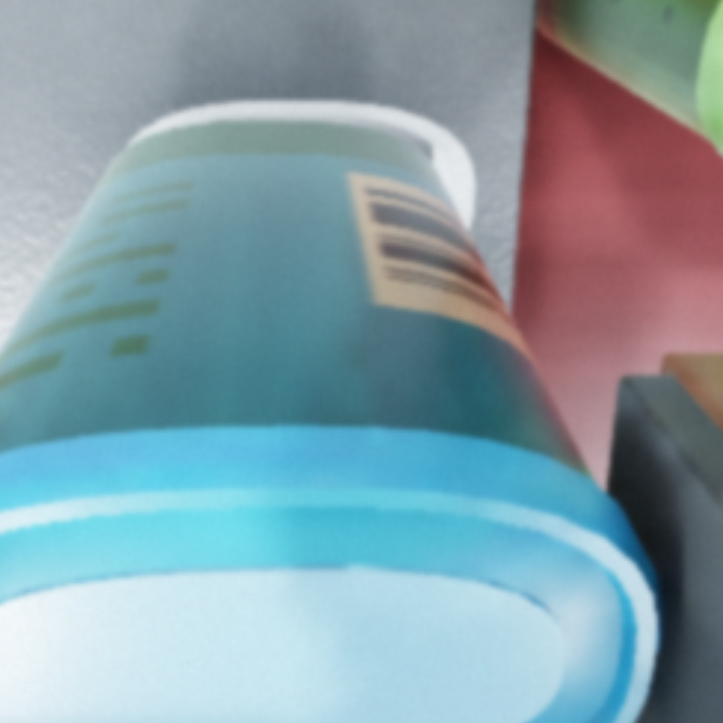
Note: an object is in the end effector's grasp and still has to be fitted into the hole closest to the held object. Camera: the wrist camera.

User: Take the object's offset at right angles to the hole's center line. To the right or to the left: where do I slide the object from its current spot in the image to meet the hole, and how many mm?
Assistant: To the right, 3 mm

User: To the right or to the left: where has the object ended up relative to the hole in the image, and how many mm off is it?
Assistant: To the left, 3 mm

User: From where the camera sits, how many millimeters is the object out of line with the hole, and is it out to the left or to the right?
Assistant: 3 mm, to the left

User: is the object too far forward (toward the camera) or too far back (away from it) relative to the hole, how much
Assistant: too far forward, 4 mm

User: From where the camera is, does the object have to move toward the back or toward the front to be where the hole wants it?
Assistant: back
